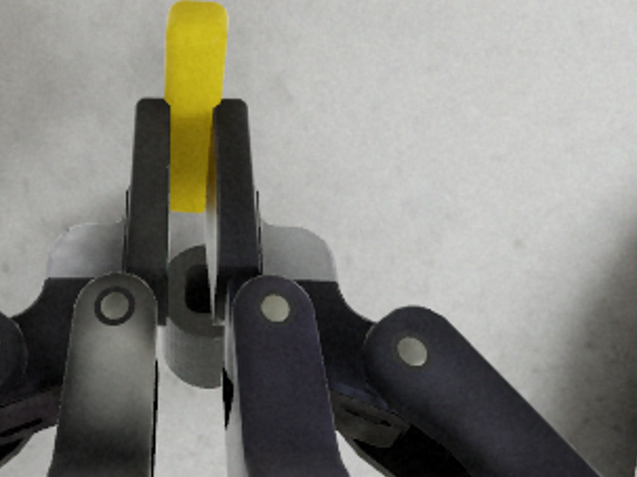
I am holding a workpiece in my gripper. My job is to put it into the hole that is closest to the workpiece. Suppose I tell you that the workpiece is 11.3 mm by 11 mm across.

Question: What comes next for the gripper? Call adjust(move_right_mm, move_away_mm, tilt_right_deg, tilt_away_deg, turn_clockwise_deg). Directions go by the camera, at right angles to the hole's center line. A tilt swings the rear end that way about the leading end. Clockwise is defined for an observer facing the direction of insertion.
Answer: adjust(6.8, -5.5, -1, 1, -1)
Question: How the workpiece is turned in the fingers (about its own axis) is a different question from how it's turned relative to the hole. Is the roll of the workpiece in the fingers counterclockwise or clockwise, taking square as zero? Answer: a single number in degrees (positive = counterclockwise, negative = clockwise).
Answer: -4
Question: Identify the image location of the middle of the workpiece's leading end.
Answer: [187, 197]
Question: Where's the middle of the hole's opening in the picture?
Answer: [211, 288]
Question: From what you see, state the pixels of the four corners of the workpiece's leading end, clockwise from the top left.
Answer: [166, 177], [210, 181], [208, 218], [162, 214]
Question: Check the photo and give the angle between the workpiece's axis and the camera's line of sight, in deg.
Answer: 37
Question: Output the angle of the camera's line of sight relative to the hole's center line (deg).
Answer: 31
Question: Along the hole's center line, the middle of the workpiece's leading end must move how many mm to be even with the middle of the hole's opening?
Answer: 28.6 mm
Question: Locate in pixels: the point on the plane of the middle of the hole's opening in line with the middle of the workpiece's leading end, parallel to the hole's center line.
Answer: [185, 267]
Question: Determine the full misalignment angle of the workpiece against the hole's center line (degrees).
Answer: 1
